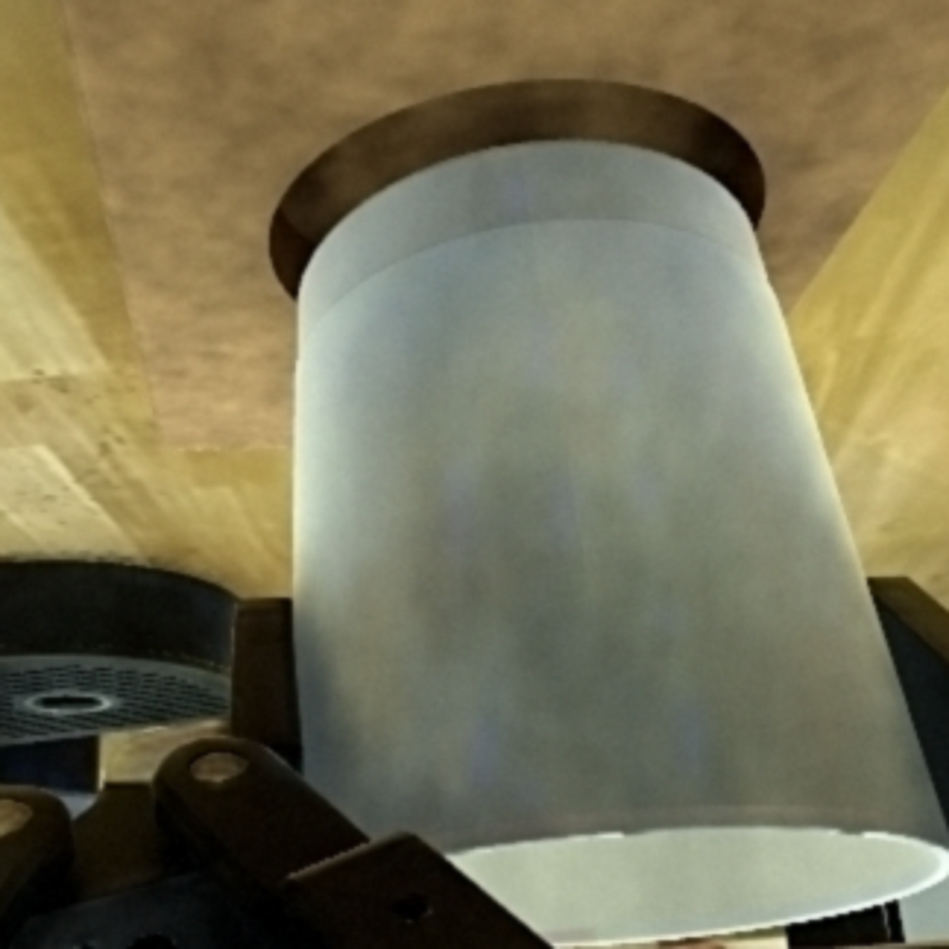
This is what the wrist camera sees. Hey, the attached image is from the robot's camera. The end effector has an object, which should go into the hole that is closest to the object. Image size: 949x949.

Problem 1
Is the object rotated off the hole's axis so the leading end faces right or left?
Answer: Left

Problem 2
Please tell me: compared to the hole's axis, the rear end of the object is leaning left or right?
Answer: Right

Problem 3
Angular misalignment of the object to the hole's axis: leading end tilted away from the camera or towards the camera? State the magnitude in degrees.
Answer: 5° away

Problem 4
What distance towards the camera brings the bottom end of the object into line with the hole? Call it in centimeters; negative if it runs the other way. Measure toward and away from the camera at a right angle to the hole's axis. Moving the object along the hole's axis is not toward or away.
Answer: 0.4

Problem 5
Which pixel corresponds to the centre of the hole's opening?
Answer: [511, 240]

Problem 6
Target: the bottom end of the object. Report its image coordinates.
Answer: [520, 290]

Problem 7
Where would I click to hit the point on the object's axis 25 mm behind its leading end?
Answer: [543, 443]

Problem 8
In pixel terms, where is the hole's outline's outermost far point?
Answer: [523, 352]

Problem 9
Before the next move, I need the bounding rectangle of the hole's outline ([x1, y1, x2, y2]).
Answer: [268, 79, 765, 354]

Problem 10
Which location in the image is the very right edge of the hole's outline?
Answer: [764, 207]

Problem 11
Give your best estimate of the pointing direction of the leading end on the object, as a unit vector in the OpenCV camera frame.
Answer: [-0.04, -0.88, 0.47]

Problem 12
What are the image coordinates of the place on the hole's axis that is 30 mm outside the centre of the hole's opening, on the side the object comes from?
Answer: [531, 434]

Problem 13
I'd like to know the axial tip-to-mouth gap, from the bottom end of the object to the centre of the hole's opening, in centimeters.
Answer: 0.6

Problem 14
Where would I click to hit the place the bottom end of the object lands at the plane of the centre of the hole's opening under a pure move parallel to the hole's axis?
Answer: [517, 256]

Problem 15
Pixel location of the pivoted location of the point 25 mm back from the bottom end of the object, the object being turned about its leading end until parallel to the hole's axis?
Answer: [538, 450]

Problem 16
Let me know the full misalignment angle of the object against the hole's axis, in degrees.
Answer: 5
